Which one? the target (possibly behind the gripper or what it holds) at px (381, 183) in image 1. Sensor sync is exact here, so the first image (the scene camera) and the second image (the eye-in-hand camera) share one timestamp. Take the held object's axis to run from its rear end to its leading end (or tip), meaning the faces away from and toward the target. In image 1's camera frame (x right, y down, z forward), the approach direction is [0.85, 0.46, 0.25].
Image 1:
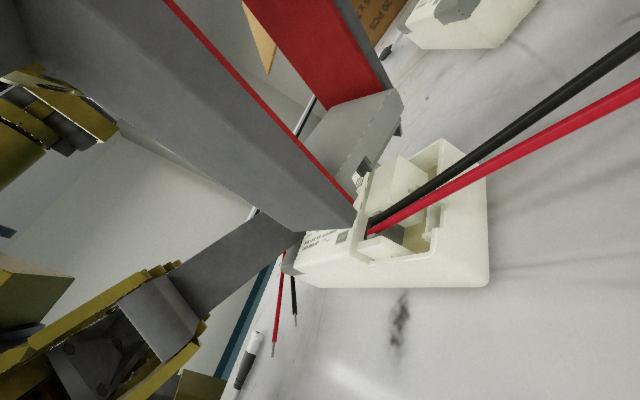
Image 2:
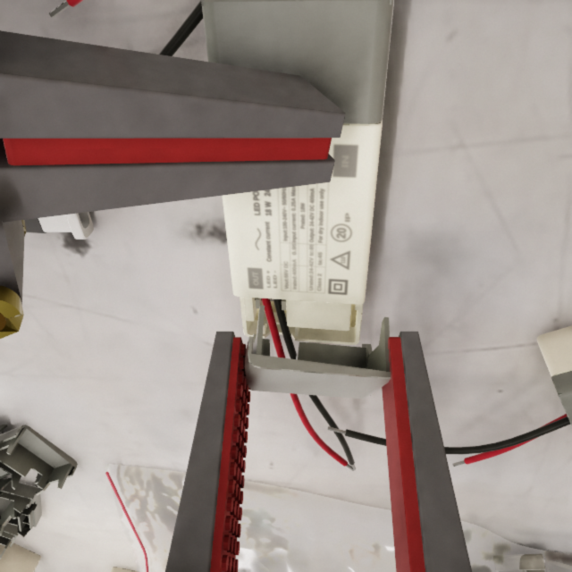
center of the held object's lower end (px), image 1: (354, 174)
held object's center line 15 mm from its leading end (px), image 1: (332, 141)
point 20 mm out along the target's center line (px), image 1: (332, 153)
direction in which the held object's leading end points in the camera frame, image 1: [0.55, 0.61, 0.57]
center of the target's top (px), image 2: (318, 314)
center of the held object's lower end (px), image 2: (317, 325)
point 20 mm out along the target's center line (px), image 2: (312, 361)
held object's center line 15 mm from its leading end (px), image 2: (316, 376)
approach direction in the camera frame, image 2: [0.13, -0.60, 0.79]
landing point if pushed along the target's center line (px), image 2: (319, 306)
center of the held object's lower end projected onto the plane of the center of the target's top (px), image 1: (375, 186)
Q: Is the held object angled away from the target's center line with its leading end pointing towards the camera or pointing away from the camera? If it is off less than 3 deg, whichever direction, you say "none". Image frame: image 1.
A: away
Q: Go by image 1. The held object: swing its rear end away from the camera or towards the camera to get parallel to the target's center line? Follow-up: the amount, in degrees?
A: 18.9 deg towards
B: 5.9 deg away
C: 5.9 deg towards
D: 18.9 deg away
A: D
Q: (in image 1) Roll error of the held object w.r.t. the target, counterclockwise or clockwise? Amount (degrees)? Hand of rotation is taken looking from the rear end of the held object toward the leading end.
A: clockwise, 12.0 deg
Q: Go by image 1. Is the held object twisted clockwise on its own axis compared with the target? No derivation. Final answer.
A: yes
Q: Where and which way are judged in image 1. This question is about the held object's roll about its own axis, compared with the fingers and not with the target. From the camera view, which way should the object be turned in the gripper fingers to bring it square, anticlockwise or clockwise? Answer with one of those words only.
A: anticlockwise
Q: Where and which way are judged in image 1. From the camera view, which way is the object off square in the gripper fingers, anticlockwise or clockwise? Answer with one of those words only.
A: clockwise
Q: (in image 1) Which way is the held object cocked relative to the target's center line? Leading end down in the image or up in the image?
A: down
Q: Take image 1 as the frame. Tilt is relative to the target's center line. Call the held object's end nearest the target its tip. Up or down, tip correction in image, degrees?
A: Up 20.0°
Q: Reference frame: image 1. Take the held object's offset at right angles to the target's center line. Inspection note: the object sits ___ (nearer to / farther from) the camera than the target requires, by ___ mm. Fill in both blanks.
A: Farther from, 2.8 mm
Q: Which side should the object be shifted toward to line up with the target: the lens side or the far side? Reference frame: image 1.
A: the lens side
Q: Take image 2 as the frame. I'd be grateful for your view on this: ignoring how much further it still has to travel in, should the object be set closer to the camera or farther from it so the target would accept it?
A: farther
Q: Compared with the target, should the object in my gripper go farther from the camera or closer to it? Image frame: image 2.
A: It should go farther from the camera.
